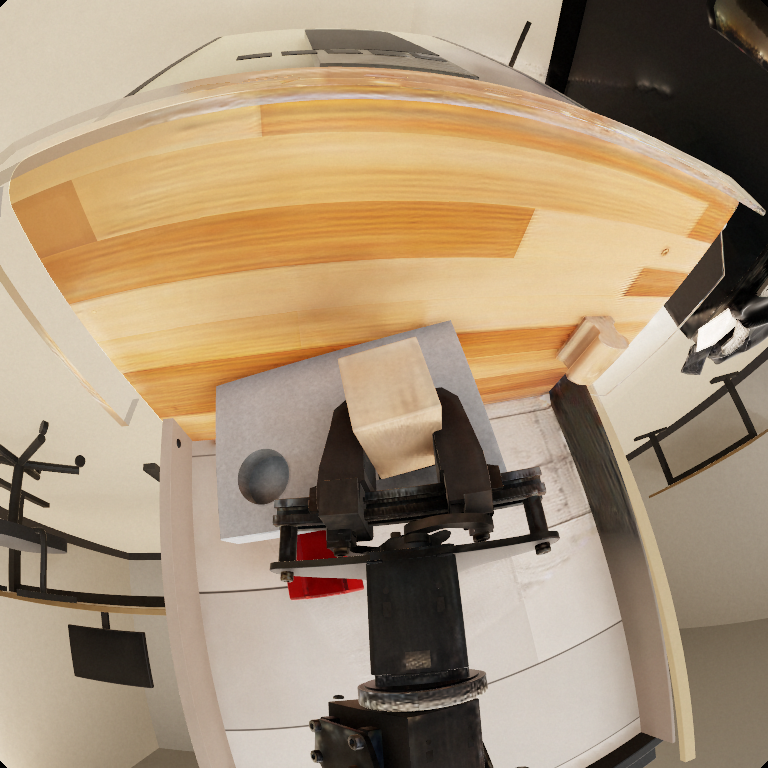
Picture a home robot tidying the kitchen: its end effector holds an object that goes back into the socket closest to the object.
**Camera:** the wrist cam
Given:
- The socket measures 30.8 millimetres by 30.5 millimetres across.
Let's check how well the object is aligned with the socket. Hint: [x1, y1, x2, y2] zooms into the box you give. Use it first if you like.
[340, 360, 500, 520]
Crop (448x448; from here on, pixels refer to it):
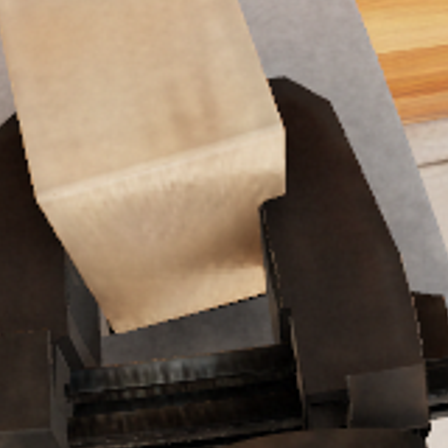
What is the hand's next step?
Move the object 1.8 mm left and 1.8 mm to the far side. Then slide it straight in.
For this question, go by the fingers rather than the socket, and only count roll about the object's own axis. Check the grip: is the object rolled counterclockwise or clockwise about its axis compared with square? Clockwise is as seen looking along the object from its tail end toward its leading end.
Counterclockwise
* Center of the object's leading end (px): (178, 233)
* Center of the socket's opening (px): (167, 233)
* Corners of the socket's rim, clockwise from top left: (67, 176), (230, 133), (275, 292), (101, 337)
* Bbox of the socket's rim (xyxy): [67, 133, 275, 337]
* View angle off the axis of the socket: 20°
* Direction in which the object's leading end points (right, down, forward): [0.14, 0.48, 0.86]
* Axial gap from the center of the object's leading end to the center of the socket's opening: 3.1 mm
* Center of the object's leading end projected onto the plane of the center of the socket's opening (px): (180, 239)
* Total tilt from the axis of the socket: 1°
